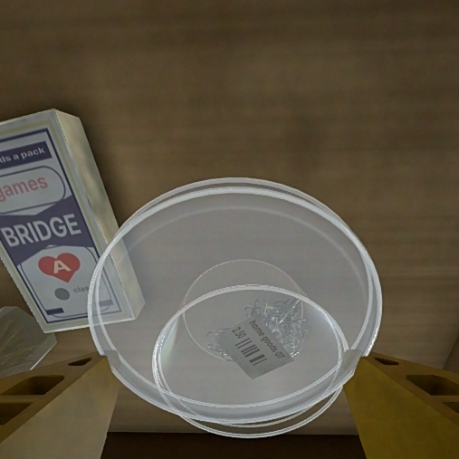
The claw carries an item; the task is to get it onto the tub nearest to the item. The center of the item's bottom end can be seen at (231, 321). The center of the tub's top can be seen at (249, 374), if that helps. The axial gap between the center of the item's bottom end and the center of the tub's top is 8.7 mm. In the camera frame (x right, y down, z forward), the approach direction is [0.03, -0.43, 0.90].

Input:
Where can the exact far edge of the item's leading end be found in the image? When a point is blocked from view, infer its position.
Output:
(239, 406)
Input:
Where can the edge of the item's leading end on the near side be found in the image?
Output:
(217, 178)
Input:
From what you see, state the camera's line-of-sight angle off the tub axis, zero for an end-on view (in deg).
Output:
44°
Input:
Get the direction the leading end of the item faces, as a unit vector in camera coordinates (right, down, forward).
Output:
[0.03, -0.50, 0.87]
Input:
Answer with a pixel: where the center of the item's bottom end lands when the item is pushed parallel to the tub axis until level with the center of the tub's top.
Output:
(231, 309)
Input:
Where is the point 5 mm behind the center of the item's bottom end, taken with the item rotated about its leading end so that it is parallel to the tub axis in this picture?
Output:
(231, 329)
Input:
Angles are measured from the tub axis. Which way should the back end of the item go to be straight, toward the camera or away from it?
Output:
Toward the camera, by 5°.
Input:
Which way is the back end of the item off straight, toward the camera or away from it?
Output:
Away from the camera, by 5°.
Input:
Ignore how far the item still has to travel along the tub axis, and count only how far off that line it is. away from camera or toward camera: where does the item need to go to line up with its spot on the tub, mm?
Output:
away from camera, 33.5 mm
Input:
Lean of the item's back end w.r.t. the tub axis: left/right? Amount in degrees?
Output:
0°
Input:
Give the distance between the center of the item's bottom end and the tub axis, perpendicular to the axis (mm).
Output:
33.9 mm
